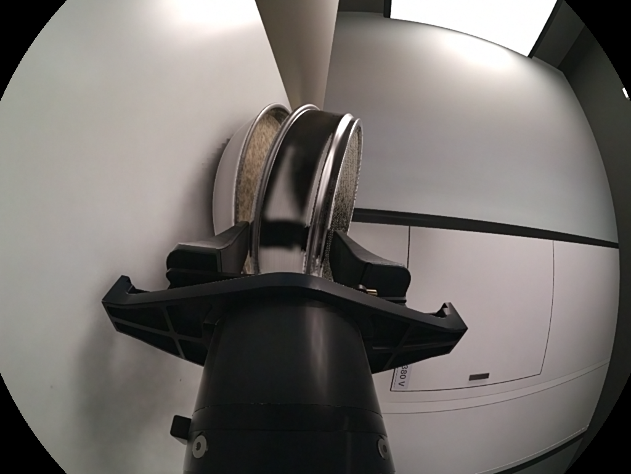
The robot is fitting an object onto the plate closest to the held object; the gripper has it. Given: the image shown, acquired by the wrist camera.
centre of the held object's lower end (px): [298, 207]
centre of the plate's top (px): [282, 203]
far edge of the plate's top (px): [303, 204]
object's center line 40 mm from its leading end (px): [336, 215]
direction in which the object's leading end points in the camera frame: [-0.96, -0.22, 0.20]
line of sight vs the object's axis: 73°
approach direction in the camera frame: [-0.99, -0.09, 0.15]
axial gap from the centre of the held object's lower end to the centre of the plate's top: 21 mm
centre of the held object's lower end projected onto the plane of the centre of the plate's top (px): [279, 206]
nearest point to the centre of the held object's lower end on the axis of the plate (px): [301, 204]
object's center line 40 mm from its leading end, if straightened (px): [337, 210]

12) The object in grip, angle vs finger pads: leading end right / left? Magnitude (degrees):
left, 70°

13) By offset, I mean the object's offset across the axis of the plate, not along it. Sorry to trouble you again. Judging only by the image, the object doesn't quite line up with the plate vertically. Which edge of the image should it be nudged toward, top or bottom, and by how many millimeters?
Top, 4 mm

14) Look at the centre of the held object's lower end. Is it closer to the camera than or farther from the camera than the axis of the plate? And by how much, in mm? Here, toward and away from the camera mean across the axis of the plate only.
Can't tell exactly from this view: probably between 25 mm closer and 9 mm closer. A closer look or another angle would help.

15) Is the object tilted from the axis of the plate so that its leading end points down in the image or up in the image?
up

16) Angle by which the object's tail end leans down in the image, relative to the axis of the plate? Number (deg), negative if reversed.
7

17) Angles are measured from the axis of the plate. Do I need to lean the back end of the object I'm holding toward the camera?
No.
